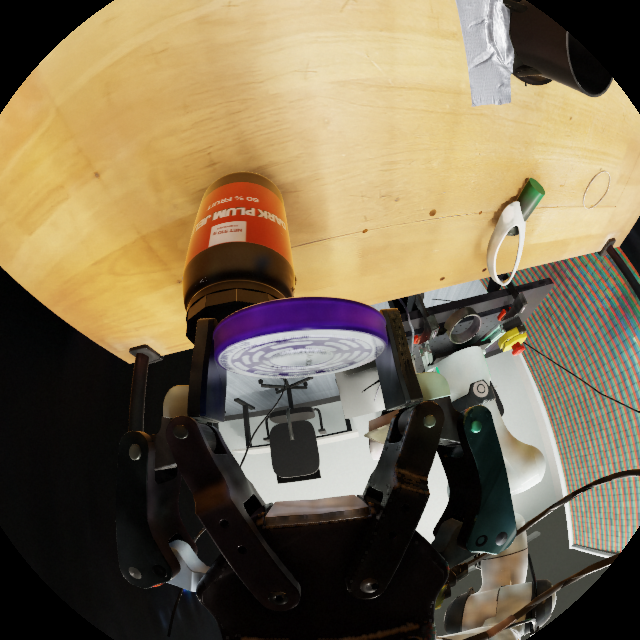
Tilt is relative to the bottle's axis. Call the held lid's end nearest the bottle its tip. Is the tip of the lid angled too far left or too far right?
Too far right
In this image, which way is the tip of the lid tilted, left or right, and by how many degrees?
Right, 3 degrees
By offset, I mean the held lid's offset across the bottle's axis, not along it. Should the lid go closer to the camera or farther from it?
Farther
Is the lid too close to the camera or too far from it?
Too close
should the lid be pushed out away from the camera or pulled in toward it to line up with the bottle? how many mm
pushed out away from the camera, 36 mm
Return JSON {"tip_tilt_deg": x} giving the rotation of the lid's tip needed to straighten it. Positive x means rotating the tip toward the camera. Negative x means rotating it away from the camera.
{"tip_tilt_deg": -9}
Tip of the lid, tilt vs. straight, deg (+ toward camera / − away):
9°
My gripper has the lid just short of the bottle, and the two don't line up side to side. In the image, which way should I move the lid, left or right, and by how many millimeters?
Left, 28 mm
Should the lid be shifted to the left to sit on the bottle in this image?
Yes
